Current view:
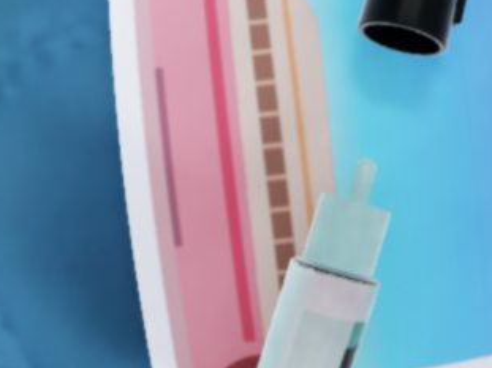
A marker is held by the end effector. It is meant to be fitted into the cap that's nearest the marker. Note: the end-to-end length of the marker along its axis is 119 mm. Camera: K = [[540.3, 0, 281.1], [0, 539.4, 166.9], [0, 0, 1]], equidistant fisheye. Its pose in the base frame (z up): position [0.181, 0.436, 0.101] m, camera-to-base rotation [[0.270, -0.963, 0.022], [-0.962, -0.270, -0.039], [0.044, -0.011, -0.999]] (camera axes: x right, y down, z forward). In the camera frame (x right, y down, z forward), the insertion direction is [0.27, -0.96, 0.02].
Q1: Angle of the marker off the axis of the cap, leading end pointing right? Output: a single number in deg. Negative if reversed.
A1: 0.7
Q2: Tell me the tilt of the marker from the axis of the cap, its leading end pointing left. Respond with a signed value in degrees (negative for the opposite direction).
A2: -0.7
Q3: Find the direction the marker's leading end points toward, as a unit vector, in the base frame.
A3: [1.00, -0.02, -0.03]
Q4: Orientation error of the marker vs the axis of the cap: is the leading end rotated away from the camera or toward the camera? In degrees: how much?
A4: Away, 2.3 deg
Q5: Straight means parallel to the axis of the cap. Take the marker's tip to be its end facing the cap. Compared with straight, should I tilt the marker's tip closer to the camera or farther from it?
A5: Closer to the camera.
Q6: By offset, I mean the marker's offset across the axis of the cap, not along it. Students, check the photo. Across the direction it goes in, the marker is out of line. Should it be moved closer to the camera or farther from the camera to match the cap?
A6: Closer
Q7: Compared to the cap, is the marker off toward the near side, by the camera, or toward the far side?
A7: Toward the far side, 2.0 mm.
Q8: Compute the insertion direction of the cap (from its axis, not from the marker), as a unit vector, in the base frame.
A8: [1.00, 0.00, 0.00]
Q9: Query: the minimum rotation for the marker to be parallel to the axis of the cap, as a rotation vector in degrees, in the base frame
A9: [0, -2, 1]
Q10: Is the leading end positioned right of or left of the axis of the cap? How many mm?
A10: Left, 0.4 mm
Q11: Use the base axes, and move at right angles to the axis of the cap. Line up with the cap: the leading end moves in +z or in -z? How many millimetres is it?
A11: +z, 2.0 mm
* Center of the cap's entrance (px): [401, 40]
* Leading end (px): [368, 159]
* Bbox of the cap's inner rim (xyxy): [363, 24, 439, 54]
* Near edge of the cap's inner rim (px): [404, 27]
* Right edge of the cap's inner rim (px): [440, 50]
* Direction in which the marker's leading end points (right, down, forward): [0.29, -0.96, 0.06]
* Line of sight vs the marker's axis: 83.3 deg
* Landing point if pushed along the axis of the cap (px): [398, 42]
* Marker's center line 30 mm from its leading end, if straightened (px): [321, 323]
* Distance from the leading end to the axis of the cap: 2.0 mm
